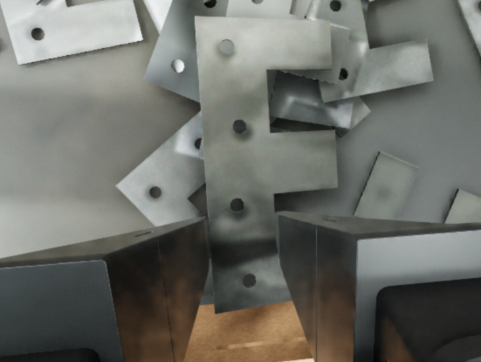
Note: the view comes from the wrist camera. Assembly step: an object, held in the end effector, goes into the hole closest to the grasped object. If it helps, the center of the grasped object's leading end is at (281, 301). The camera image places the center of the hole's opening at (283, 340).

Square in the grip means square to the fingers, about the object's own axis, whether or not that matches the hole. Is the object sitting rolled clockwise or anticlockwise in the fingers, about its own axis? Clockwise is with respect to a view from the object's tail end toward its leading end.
Anticlockwise
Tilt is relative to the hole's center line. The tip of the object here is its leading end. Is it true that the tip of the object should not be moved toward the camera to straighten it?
Yes
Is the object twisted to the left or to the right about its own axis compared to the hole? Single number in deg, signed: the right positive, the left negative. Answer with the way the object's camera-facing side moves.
9
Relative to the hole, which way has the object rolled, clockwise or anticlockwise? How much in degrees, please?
9° anticlockwise
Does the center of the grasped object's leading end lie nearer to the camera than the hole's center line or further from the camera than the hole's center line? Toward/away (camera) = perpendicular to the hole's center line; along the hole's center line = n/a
Further
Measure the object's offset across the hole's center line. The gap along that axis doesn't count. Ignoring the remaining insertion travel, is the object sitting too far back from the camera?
Yes.
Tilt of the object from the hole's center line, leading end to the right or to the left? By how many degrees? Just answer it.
1° right
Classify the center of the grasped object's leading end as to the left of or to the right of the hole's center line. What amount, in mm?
0.1 mm left
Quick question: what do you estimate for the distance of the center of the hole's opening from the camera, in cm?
14.3 cm
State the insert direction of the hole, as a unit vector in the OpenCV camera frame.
[0.05, 0.99, 0.09]
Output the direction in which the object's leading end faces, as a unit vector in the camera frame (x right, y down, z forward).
[0.06, 1.00, 0.05]
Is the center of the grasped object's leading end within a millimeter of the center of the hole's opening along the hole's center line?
No
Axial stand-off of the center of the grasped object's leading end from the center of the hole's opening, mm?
11.6 mm
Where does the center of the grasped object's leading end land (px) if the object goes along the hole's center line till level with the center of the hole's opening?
(283, 331)
